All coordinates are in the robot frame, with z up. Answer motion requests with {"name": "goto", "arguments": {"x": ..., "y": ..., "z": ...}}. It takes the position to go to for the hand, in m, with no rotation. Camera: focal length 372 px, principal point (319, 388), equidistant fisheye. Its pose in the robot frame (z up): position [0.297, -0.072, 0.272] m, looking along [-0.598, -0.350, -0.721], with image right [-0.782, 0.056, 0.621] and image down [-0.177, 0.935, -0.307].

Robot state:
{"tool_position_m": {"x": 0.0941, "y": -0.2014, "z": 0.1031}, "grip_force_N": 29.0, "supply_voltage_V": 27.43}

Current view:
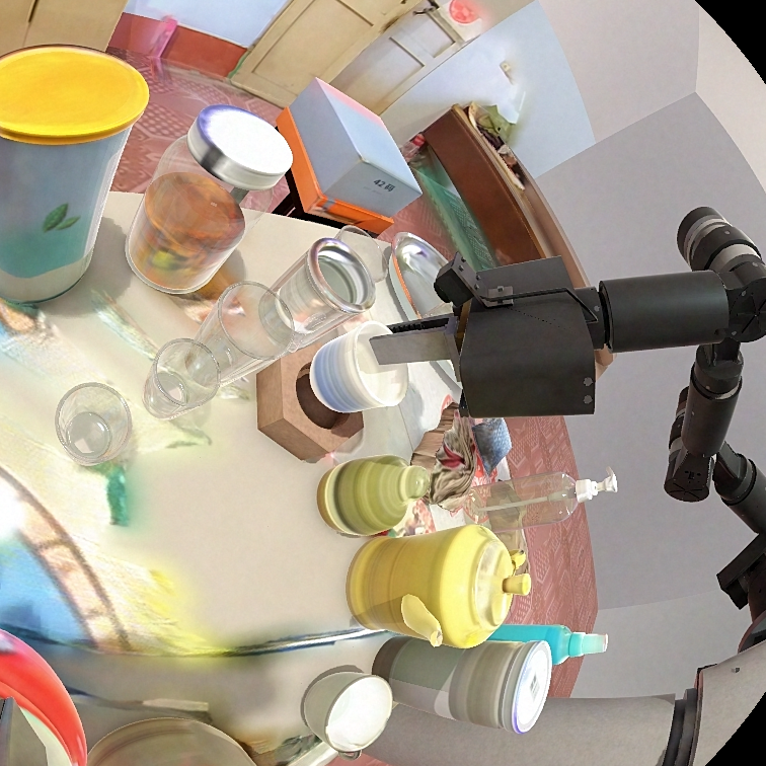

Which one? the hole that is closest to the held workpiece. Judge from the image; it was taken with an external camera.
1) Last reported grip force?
29.0 N
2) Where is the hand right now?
{"x": 0.0941, "y": -0.2014, "z": 0.1031}
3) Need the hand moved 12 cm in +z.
{"name": "goto", "arguments": {"x": 0.0941, "y": -0.2014, "z": 0.2231}}
